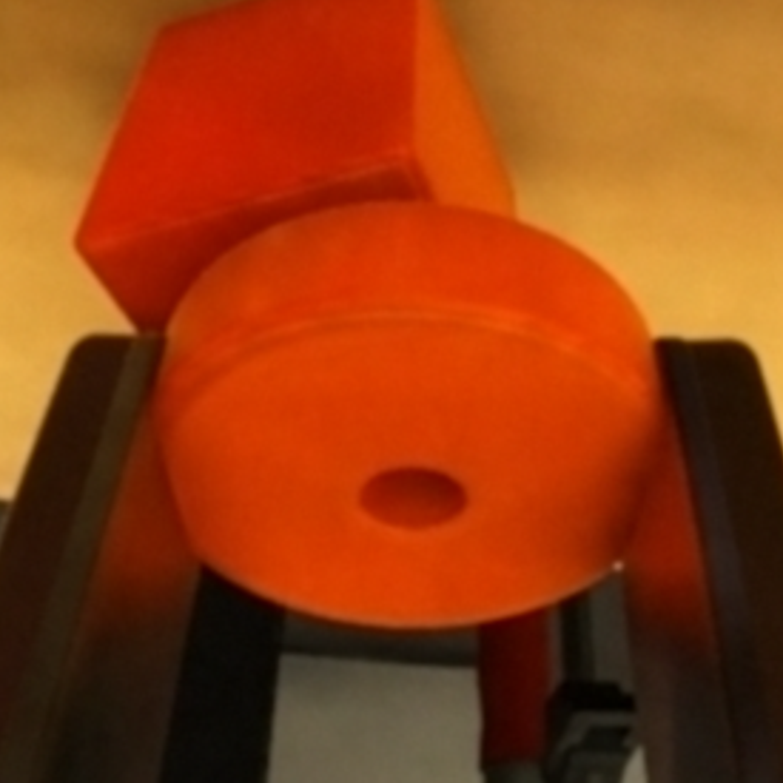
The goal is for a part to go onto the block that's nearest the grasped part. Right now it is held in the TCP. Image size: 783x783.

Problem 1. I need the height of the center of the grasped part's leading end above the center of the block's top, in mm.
5.6 mm

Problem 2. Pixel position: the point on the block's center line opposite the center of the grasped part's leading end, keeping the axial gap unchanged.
(307, 402)

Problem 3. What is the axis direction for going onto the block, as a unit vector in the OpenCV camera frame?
[0.04, -0.60, 0.80]

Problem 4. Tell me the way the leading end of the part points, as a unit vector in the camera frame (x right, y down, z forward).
[0.04, -0.56, 0.83]

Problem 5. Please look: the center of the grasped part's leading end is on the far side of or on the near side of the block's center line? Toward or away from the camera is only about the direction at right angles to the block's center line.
near side

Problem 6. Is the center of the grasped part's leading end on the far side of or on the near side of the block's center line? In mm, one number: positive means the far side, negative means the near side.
-2.2

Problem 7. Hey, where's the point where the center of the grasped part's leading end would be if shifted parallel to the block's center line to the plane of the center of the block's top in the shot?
(411, 337)

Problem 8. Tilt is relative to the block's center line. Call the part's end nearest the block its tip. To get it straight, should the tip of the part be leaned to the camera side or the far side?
Lean it 3.3° to the camera side.

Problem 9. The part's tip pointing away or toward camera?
away

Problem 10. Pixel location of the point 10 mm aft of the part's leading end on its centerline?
(406, 499)

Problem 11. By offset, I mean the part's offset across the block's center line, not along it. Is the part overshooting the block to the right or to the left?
right

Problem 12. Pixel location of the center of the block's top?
(314, 347)

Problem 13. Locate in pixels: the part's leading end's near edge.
(435, 195)

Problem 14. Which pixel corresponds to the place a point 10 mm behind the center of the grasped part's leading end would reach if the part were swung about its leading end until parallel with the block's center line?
(405, 503)

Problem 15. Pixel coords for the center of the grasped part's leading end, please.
(409, 392)
